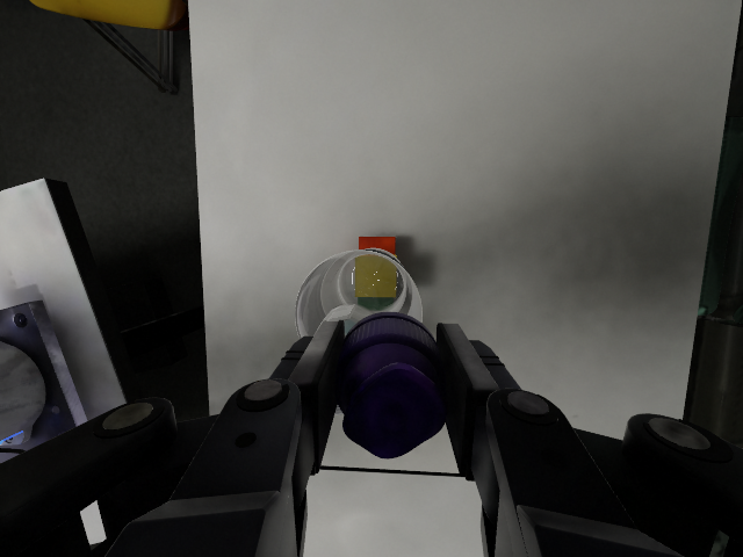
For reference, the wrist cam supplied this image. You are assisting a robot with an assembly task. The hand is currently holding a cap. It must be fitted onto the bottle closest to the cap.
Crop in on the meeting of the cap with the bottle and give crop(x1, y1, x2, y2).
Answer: crop(260, 190, 560, 490)
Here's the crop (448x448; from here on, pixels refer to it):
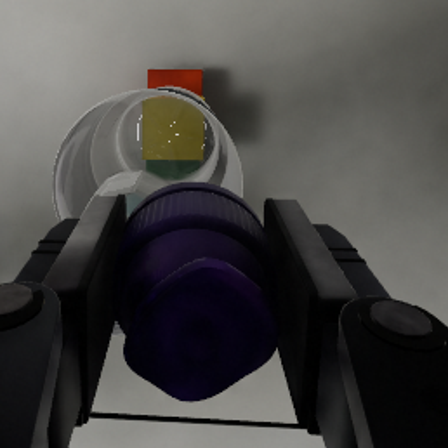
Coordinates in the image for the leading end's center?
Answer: x=193, y=251
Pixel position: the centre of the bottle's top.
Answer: x=125, y=238
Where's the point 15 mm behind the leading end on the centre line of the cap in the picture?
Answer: x=194, y=291
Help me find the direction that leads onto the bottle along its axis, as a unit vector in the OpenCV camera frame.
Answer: [0.06, -0.11, 0.99]
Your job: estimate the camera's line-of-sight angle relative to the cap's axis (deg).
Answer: 27.6
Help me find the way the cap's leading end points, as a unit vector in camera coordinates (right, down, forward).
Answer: [0.05, -0.21, 0.98]
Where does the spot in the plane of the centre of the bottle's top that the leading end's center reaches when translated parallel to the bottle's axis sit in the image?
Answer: x=193, y=230
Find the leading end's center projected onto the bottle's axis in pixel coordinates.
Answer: x=116, y=261
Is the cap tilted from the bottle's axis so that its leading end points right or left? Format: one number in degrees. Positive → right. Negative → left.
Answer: -1.5
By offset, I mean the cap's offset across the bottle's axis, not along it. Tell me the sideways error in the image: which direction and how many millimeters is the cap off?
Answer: Right, 16.1 mm
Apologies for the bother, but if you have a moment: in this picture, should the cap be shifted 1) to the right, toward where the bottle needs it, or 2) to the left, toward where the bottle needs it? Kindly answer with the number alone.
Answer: 2
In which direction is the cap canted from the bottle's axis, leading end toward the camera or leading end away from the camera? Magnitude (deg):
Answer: 5.7° toward
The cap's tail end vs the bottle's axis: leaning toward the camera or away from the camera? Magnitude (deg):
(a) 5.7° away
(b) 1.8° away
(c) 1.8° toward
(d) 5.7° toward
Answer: a
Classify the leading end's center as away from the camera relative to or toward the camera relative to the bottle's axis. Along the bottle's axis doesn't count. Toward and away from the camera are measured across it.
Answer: toward
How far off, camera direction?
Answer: 5.9 mm too close to the camera.
